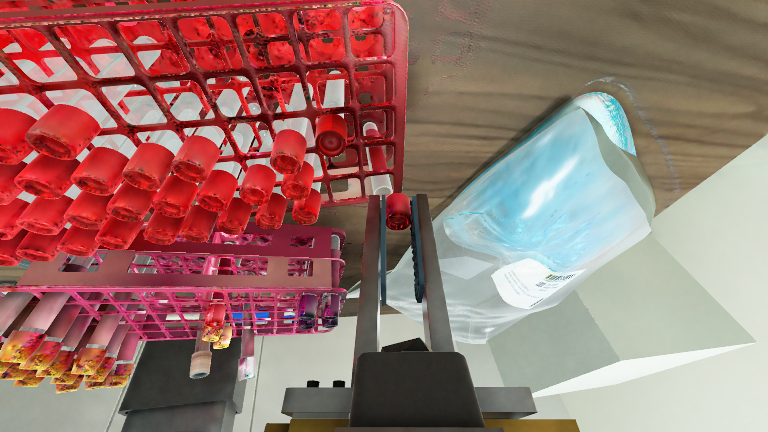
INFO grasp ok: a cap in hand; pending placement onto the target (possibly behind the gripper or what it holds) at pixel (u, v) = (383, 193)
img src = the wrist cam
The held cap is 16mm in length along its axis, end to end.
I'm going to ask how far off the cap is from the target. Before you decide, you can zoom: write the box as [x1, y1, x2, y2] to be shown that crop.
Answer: [330, 160, 430, 260]
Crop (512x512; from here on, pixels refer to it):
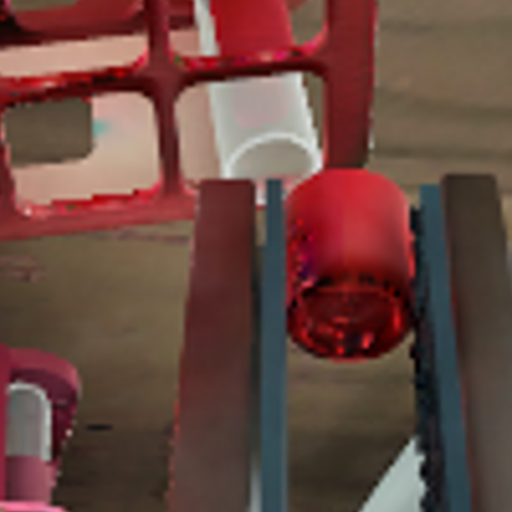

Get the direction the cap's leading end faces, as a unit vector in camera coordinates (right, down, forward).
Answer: [0.00, -0.75, 0.66]

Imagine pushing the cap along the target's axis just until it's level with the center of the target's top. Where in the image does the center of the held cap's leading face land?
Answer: (336, 179)

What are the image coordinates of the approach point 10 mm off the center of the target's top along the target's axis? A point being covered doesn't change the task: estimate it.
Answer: (286, 234)

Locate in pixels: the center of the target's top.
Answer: (272, 170)

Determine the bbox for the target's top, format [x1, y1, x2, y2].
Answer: [222, 133, 322, 206]

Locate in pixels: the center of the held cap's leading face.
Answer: (345, 212)

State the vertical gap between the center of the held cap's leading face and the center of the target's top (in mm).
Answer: 5.5

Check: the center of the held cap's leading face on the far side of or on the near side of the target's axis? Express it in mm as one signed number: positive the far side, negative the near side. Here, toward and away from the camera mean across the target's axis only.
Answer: 3.7

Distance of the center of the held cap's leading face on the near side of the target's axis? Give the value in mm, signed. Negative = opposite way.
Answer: -3.7

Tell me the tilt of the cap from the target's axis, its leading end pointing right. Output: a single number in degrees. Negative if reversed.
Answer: 8.5

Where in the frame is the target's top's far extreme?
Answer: (281, 204)

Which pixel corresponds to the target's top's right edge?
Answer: (321, 159)

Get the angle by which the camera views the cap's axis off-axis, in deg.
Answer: 45.7

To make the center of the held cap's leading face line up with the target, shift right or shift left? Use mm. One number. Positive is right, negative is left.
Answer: -6.9

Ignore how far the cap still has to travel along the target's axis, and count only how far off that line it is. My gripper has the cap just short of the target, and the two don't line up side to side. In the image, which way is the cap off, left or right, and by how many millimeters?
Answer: Right, 6.9 mm
